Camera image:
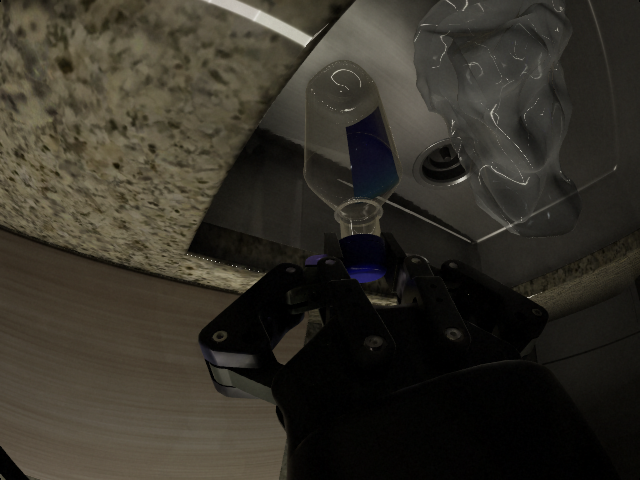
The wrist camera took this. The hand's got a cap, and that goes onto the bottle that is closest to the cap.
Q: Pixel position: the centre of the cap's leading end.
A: (359, 245)

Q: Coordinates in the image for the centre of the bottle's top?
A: (361, 242)

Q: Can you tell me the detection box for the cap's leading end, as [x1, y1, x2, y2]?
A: [334, 233, 384, 255]

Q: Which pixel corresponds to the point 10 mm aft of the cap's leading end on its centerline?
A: (361, 260)

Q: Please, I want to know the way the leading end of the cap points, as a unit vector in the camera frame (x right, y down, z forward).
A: [-0.03, -0.89, 0.45]

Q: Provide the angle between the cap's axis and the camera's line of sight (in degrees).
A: 65

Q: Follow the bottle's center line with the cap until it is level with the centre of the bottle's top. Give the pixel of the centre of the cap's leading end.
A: (358, 238)

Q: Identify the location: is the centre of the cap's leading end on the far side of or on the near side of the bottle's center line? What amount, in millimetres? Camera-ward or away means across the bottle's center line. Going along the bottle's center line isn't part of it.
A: 5.4 mm to the near side

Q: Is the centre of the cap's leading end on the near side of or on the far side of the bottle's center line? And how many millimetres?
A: 5.4 mm to the near side

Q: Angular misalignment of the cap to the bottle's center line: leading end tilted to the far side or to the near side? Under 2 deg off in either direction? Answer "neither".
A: neither
